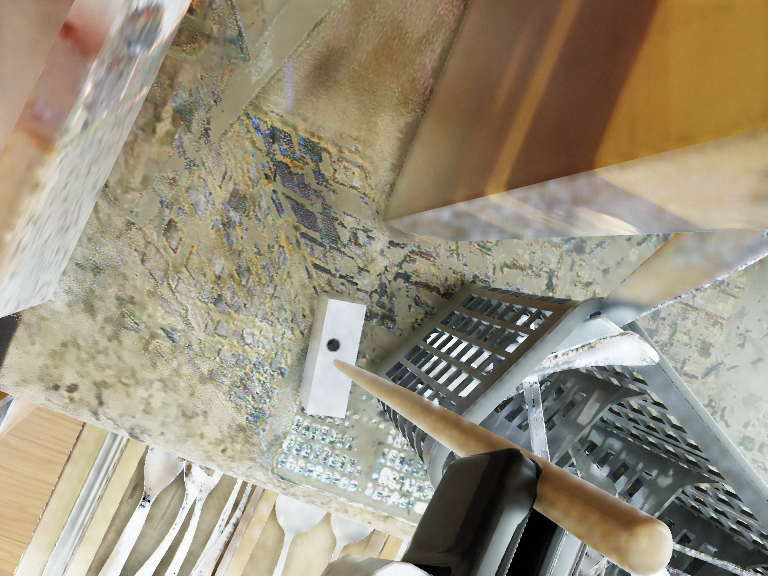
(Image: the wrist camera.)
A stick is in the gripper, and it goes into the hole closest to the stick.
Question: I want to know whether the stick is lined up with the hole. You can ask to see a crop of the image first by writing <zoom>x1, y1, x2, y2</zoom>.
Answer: <zoom>280, 320, 380, 420</zoom>
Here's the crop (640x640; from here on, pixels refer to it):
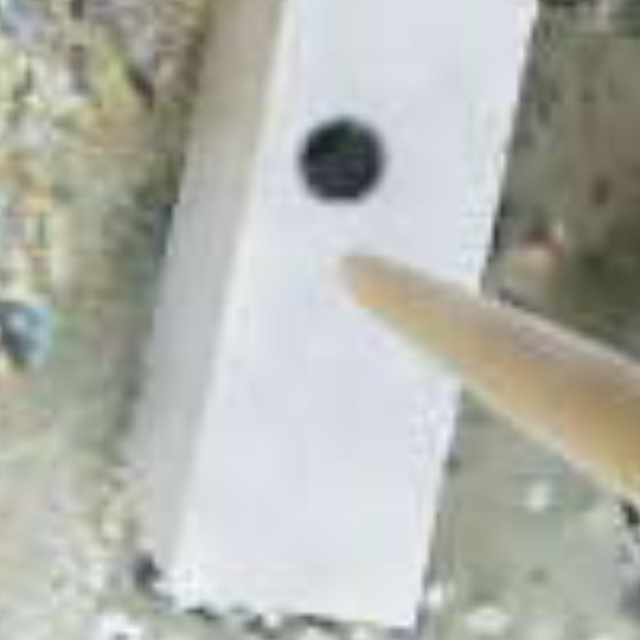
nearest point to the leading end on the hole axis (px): (396, 225)
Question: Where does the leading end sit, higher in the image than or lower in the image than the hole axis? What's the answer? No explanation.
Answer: lower
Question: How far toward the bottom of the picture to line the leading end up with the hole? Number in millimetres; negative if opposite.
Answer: -3.1
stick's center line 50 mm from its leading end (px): (508, 362)
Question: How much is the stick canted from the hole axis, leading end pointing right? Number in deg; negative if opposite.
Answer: -2
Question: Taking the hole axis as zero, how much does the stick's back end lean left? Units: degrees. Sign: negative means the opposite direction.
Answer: -2
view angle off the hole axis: 12°
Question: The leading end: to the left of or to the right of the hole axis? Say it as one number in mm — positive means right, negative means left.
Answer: -2.7
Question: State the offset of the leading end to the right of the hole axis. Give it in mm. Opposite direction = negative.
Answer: -2.7
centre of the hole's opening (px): (341, 161)
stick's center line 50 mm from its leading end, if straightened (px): (475, 426)
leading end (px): (357, 271)
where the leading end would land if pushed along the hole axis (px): (306, 203)
